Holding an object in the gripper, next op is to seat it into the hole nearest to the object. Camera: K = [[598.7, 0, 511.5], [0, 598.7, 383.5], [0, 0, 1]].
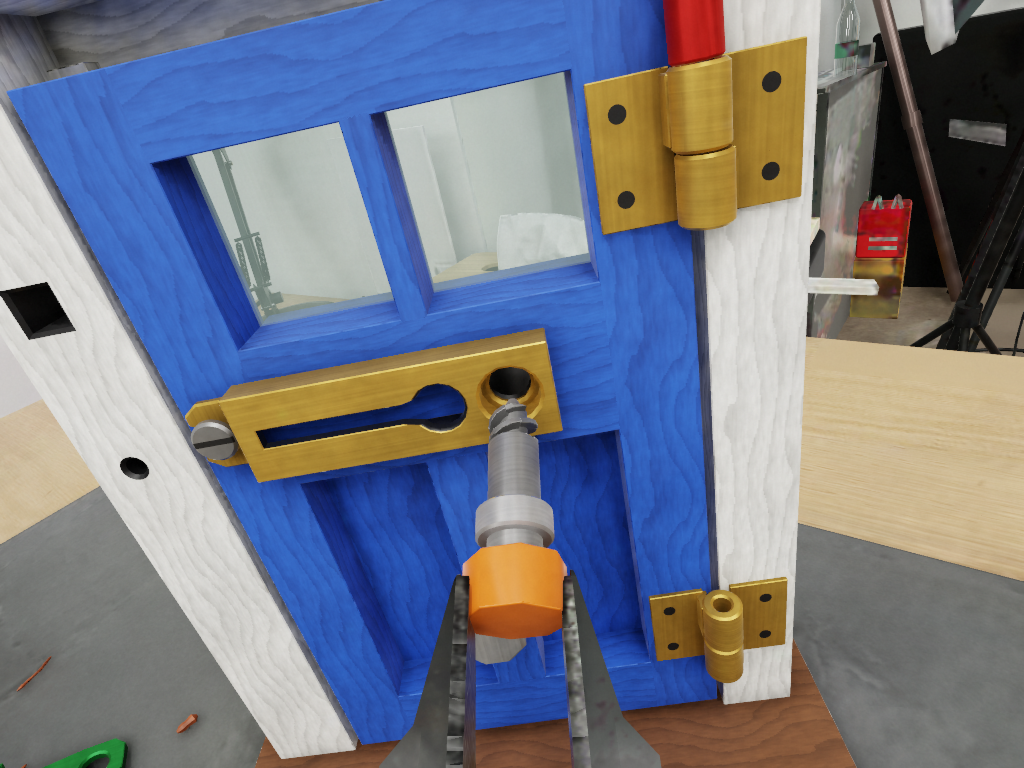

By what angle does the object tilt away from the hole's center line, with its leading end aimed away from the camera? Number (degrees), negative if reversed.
-21.8

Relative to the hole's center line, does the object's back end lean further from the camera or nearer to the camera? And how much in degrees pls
21.8 degrees further

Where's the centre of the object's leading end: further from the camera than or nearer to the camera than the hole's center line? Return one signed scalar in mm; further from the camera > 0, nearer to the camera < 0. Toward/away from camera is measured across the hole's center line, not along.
-9.1

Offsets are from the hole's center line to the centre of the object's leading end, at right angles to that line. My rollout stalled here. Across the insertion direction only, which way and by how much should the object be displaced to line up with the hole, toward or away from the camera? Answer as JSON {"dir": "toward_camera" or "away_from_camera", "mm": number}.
{"dir": "away_from_camera", "mm": 9.1}
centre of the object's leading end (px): [512, 400]
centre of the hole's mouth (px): [510, 395]
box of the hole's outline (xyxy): [479, 368, 540, 421]
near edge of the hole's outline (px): [509, 367]
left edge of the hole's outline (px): [478, 396]
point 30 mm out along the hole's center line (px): [511, 456]
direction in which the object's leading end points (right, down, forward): [-0.01, -0.77, 0.64]
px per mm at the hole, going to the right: 3.5
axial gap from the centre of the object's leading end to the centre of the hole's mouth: 18.2 mm
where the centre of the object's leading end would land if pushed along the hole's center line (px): [512, 367]
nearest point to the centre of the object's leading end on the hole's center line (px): [510, 430]
